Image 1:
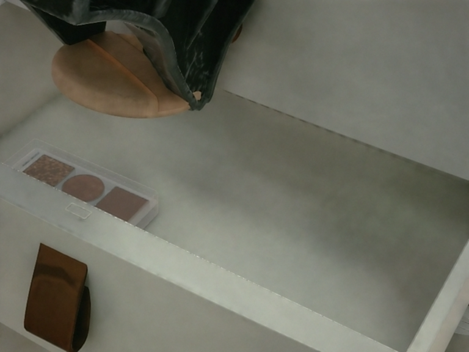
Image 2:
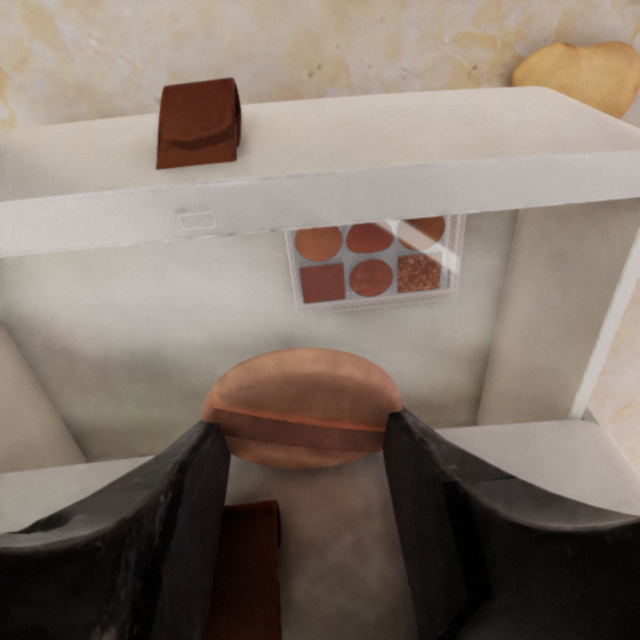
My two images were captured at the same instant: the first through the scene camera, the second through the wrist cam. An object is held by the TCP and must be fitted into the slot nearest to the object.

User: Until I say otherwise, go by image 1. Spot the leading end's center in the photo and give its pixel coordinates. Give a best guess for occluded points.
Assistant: [127, 84]
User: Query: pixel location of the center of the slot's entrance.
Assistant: [159, 140]
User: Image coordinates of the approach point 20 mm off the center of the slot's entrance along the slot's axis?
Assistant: [159, 96]
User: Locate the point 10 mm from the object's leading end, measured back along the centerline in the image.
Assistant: [130, 60]
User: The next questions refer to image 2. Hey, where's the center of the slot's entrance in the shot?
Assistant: [233, 360]
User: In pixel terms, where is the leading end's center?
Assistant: [304, 402]
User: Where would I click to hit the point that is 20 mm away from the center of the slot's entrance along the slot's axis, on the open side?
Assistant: [227, 409]
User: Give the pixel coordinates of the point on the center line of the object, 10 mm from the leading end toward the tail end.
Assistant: [305, 432]
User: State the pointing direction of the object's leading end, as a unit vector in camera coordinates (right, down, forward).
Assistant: [-0.05, -0.75, 0.66]
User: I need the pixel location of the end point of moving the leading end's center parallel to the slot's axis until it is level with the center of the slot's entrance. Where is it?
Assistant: [303, 375]
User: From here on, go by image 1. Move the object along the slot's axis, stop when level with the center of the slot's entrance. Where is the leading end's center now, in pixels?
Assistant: [128, 109]
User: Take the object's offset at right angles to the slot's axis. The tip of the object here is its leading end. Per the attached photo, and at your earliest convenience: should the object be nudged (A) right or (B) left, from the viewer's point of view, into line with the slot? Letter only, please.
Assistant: A
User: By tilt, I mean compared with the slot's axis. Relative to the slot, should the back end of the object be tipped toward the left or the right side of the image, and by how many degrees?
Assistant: Toward the left side, 7 degrees
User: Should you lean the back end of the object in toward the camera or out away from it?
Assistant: toward
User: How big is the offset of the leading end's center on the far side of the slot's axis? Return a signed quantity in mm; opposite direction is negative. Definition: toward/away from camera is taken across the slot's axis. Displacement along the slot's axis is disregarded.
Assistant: 19.8
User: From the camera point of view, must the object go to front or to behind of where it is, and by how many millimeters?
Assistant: To front, 19.8 mm
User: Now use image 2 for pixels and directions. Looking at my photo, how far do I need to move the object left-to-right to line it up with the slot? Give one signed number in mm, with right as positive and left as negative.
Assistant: -22.1 mm
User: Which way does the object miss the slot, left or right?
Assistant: right
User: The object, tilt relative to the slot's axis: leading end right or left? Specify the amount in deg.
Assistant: 0 deg
